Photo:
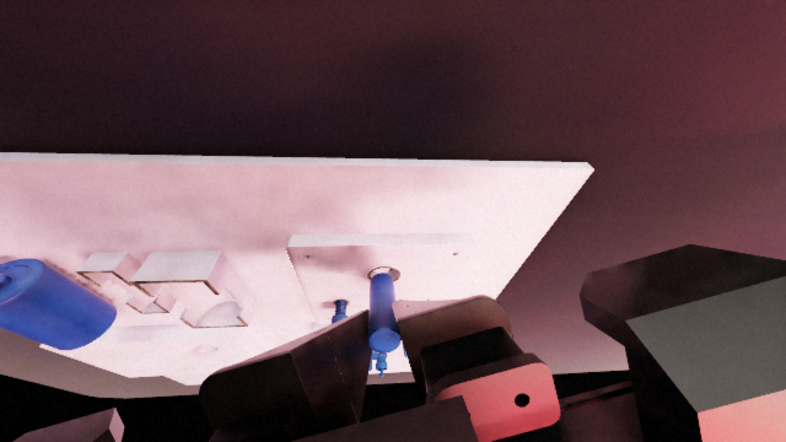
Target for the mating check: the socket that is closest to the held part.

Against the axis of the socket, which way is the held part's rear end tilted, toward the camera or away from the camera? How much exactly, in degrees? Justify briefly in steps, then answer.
If it were straight, the held part would be seen about 60° from end-on
It's seen about 33° from end-on
Its rear end leans 60 - 33 = 27° toward the camera, so its leading end points away from the camera
Answer: Toward, 27 deg
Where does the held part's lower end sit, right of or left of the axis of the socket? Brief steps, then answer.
Leading end at (381, 283), socket at (384, 275)
Gap along the axis ≈ 5.4 mm
Pushed straight in, it lands at (381, 275)
Its miss has a component of 2.5 px left
Scale that way ≈ 1.48 px/mm
Offset = 2.5 / 1.48 = 1.7 mm
Answer: Left
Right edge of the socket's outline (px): (397, 274)
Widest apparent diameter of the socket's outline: 28 px
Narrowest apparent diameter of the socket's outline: 14 px
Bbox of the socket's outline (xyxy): [370, 267, 397, 282]
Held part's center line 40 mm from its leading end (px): (384, 327)
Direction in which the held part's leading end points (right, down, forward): [-0.07, -0.32, 0.94]
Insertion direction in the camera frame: [-0.07, -0.72, 0.69]
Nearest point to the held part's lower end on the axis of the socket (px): (384, 282)
